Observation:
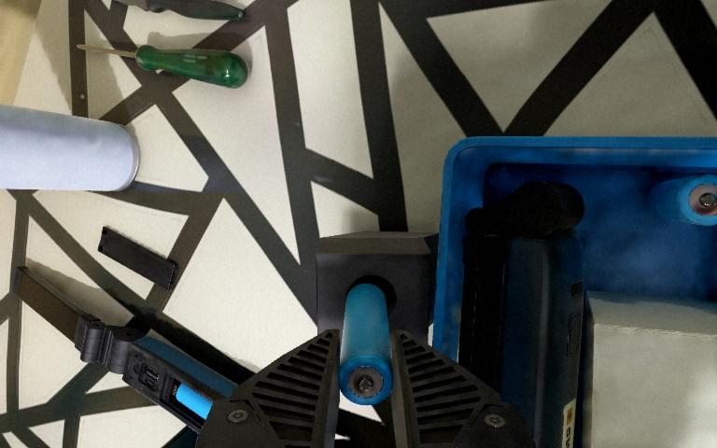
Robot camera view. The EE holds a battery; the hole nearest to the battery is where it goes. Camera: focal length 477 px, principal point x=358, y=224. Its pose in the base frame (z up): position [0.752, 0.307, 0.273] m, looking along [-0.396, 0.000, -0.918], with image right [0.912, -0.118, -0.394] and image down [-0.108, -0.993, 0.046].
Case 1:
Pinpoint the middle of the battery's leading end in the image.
x=366, y=301
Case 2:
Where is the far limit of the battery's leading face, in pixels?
x=367, y=319
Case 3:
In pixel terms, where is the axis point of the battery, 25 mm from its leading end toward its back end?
x=365, y=325
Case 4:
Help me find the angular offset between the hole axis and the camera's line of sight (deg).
22.5
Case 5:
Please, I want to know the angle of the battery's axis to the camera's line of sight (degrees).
22.9
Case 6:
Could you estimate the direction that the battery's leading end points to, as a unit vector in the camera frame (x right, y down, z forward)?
[0.02, -0.24, 0.97]
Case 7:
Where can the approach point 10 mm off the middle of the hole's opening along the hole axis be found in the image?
x=371, y=308
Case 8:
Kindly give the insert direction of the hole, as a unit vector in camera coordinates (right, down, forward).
[0.00, -0.23, 0.97]
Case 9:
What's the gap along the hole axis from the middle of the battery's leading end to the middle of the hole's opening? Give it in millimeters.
1 mm
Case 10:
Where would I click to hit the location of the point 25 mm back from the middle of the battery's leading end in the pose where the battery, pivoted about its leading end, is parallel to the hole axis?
x=367, y=325
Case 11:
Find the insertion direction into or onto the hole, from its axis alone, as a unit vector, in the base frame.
[-0.36, 0.23, -0.90]
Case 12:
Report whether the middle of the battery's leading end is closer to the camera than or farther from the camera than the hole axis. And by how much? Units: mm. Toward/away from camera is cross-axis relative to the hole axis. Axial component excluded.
0 mm
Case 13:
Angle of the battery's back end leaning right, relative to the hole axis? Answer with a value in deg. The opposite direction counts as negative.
-1.0
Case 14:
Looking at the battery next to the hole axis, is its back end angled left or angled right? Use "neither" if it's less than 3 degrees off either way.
neither
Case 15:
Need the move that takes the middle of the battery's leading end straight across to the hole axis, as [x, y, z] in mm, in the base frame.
[2.3, 0.3, -0.9]
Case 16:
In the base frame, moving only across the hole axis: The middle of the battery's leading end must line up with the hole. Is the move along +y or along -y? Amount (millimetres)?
0 mm
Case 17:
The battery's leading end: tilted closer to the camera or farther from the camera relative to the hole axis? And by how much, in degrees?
0.2 degrees closer
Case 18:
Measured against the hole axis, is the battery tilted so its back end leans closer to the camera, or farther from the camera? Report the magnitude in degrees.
0.2 degrees farther
